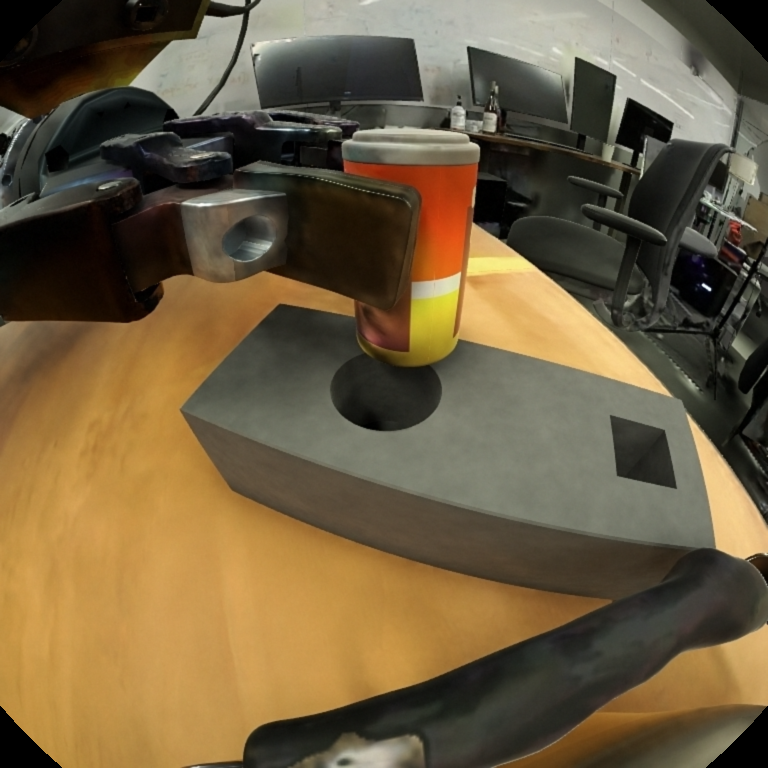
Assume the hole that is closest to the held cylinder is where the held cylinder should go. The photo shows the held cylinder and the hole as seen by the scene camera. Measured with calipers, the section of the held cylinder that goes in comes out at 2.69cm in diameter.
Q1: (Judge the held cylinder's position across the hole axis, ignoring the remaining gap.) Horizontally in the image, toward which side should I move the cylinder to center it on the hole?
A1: The left.
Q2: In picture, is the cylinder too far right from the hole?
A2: Yes
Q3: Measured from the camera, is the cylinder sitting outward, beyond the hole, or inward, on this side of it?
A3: Outward
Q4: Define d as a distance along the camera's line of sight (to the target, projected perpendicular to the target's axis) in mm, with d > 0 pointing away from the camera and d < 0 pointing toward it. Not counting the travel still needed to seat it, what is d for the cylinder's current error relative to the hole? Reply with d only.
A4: 13.9
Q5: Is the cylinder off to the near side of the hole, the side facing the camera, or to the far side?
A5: far
